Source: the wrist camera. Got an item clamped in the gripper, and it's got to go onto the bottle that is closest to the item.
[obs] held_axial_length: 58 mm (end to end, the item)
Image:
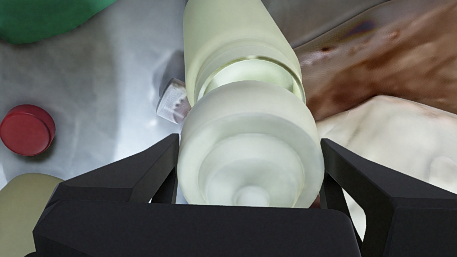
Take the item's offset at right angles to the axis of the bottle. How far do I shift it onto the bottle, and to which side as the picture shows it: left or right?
5 mm to the right
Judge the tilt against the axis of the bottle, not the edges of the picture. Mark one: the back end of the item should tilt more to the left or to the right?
right
